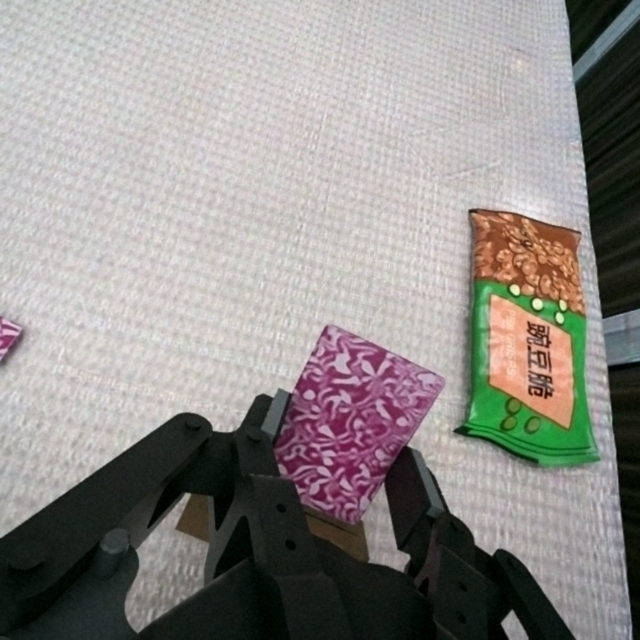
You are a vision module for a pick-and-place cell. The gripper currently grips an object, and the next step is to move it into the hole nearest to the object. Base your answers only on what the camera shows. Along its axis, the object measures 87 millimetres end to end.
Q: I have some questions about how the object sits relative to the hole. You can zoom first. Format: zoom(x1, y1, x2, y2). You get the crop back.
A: zoom(190, 310, 480, 600)
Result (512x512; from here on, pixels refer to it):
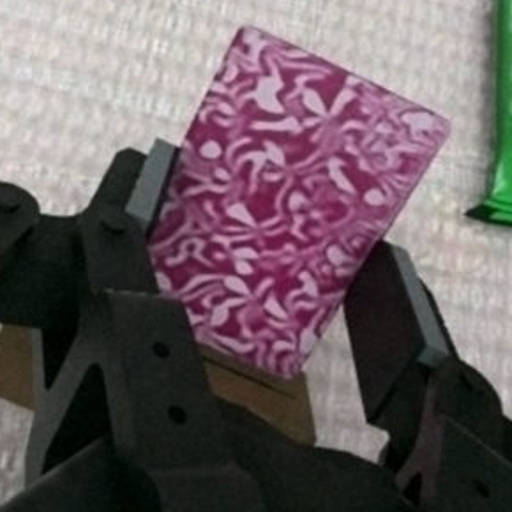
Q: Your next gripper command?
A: Tilt the object's tail end 5 deg away from the camera, pivoting on its leading end. Move the object 4 mm left and 2 mm toward the camera. Then slide it straight in.
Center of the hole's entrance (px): (177, 346)
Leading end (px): (198, 343)
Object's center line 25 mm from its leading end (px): (237, 272)
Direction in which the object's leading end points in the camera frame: [-0.43, 0.87, 0.24]
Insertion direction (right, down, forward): [-0.44, 0.89, 0.15]
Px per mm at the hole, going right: 3.8
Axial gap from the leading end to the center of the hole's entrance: 3 mm
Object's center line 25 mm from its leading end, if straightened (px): (238, 267)
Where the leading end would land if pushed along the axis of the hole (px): (194, 350)
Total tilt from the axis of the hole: 5 deg
